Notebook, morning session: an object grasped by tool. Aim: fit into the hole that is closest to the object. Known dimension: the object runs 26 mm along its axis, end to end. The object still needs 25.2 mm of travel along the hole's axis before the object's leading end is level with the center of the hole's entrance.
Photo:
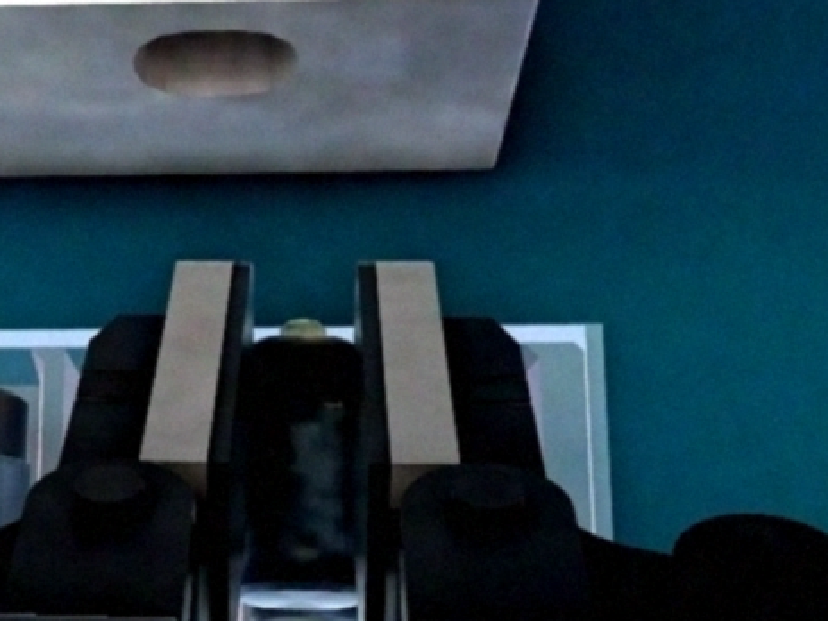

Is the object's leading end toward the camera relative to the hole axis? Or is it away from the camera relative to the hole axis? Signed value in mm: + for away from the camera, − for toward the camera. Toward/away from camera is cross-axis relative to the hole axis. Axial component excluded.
4.0

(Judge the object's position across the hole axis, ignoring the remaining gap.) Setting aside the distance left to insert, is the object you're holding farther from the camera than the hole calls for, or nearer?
Farther

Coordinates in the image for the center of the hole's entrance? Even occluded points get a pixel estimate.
[216, 64]

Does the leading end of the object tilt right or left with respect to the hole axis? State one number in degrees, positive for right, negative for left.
1

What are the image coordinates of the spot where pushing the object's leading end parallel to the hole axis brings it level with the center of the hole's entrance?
[299, 81]

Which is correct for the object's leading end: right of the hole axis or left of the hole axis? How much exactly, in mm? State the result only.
8.1 mm right

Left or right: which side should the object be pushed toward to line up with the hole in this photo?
left

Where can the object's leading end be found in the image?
[303, 324]

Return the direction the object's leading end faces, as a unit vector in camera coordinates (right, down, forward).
[0.03, -0.96, 0.28]
